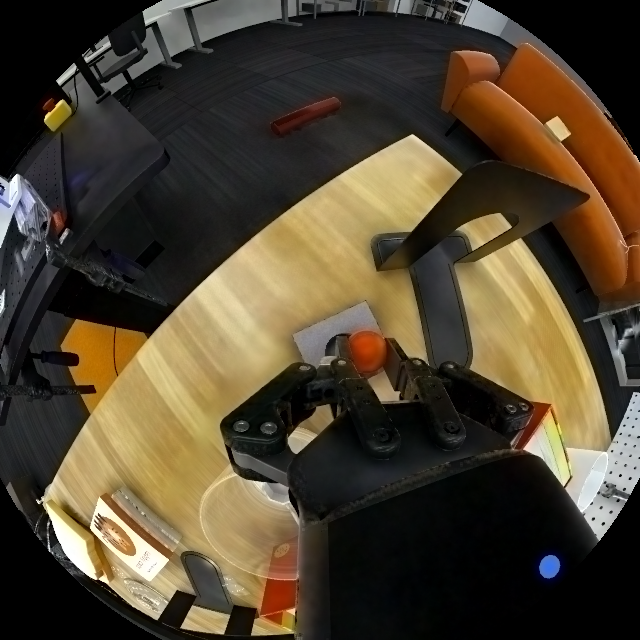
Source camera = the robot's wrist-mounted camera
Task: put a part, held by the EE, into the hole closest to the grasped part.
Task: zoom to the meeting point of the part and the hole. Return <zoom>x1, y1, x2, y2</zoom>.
<zoom>300, 280, 440, 420</zoom>
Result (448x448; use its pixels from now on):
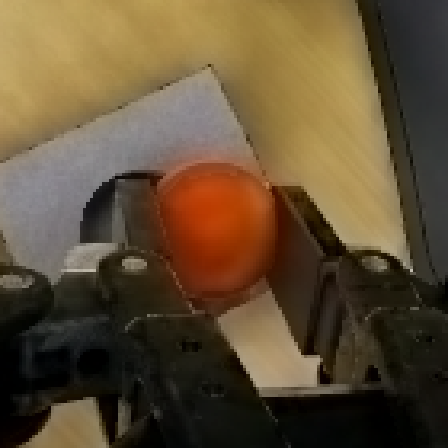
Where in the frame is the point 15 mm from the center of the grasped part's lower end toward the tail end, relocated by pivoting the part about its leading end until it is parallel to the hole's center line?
(220, 225)
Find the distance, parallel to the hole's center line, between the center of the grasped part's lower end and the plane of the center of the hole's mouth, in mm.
Unclear from nearly end-on: probably 10 to 30 mm. A look from the side would settle it.
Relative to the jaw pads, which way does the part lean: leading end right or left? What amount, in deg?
Left, 2 deg
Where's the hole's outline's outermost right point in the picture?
(208, 232)
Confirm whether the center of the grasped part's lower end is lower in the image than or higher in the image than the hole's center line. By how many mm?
Higher, 1 mm
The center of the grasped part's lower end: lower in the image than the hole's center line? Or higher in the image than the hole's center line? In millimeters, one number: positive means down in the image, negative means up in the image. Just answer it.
-1
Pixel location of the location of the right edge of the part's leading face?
(267, 226)
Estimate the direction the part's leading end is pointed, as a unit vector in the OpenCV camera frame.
[-0.05, 0.03, 1.00]
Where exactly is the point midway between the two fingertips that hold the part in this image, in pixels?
(206, 223)
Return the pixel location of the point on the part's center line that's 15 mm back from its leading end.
(221, 233)
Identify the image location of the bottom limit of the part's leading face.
(203, 292)
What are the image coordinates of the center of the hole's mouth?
(145, 233)
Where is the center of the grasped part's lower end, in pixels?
(204, 227)
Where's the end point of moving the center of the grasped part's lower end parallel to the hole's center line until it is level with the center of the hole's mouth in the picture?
(192, 228)
